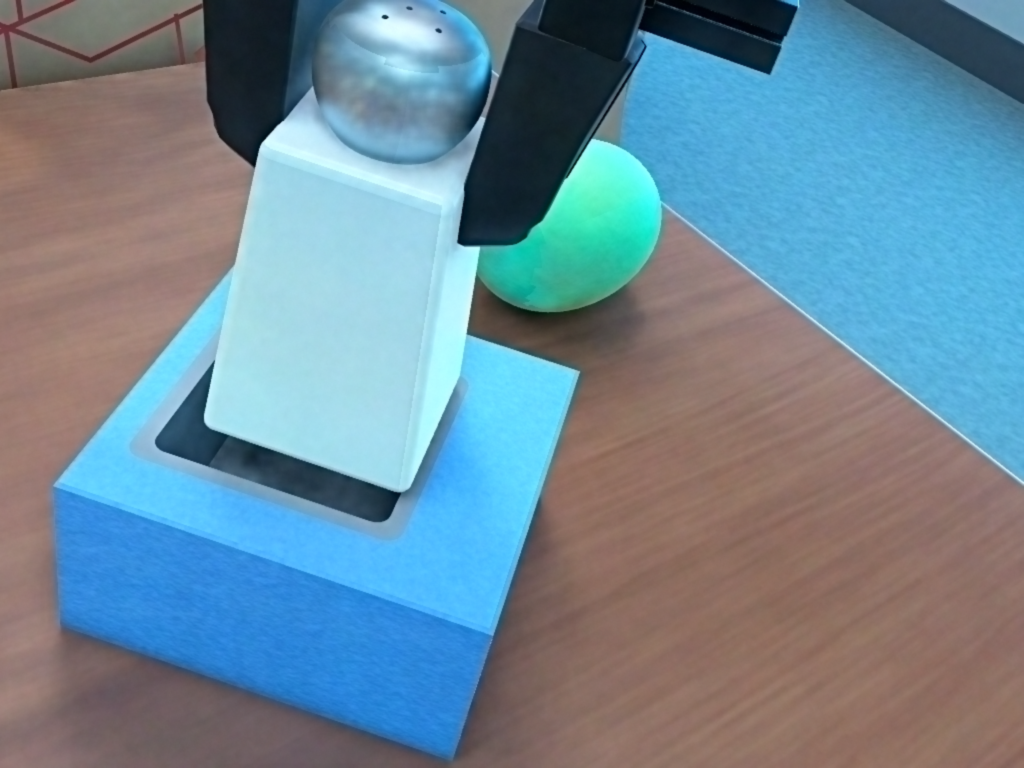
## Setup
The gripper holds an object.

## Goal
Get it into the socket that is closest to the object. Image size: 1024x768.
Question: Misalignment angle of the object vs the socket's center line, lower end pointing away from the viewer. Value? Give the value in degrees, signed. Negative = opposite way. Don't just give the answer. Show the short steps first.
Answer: If it were straight, the object would be seen about 48° from end-on
It's seen about 47° from end-on
Its top leans 48 - 47 = 1° toward the viewer, so its lower end points away from the viewer
Final answer: 1

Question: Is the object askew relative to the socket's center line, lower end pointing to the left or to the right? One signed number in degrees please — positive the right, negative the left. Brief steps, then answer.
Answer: Lower end at (337, 400)
50 mm back along its center line: (380, 159)
If it were straight, that would be at (376, 155)
The difference has a component of 4.8 px to the right
At about 6.7 px/mm, that's 4.8 / 6.7 = 0.7 mm
Its top leans asin(0.7 / 50) = 1° that way, so its lower end points to the left
Final answer: -1

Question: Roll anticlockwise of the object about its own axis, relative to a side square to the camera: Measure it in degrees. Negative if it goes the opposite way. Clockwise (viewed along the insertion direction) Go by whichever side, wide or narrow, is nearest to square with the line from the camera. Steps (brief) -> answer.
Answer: Across its lower end, its midline runs from (241, 367) to (435, 433)
Square to the camera, that would run from (234, 382) to (439, 417)
So it's rolled about 13° clockwise
Final answer: -13

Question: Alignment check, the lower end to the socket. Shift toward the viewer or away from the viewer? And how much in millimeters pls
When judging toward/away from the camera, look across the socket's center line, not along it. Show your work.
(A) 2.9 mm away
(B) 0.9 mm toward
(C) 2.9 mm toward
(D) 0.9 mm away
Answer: Lower end at (337, 400), socket at (311, 413)
Gap along the axis ≈ 1.3 mm
Pushed straight in, it lands at (337, 405)
Its miss has a component of 11.1 px away from the viewer
Scale that way ≈ 3.8 px/mm
Offset = 11.1 / 3.8 = 2.9 mm
Final answer: C

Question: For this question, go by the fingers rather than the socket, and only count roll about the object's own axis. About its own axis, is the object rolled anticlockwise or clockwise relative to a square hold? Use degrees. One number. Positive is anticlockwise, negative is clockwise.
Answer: 1

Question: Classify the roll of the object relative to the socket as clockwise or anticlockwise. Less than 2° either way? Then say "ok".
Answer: ok
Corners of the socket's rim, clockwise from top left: (247, 316), (452, 383), (385, 526), (149, 446)
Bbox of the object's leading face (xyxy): [198, 313, 461, 499]
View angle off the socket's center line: 47°
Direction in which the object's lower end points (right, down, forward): [-0.22, 0.73, 0.64]
